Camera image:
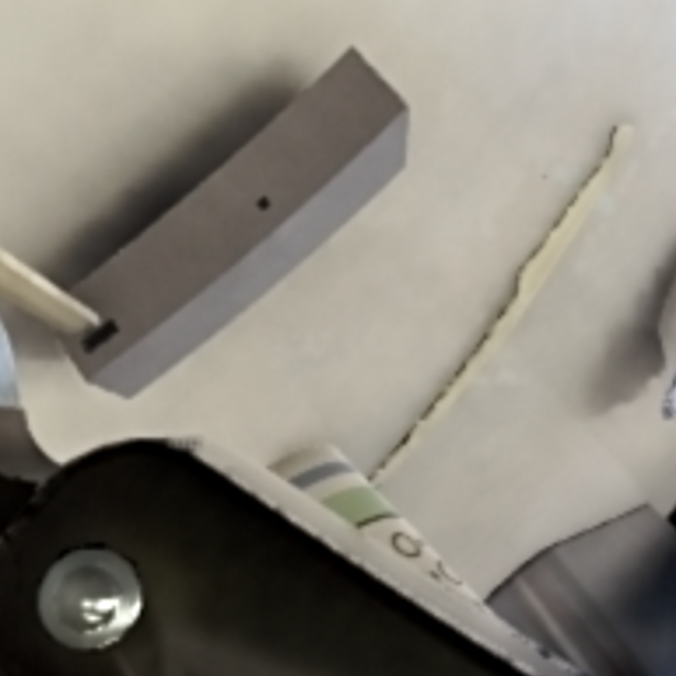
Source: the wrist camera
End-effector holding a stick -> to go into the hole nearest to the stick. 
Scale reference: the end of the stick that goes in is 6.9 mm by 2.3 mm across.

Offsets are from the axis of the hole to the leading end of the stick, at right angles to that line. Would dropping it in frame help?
Yes
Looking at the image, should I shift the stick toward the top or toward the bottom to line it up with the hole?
Shift it toward the bottom of the image.
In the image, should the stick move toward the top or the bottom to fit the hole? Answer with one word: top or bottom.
bottom
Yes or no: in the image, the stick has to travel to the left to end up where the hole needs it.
No
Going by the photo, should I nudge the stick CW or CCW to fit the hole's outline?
Nudge it 21° CCW.
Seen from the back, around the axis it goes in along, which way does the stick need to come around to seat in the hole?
Counterclockwise
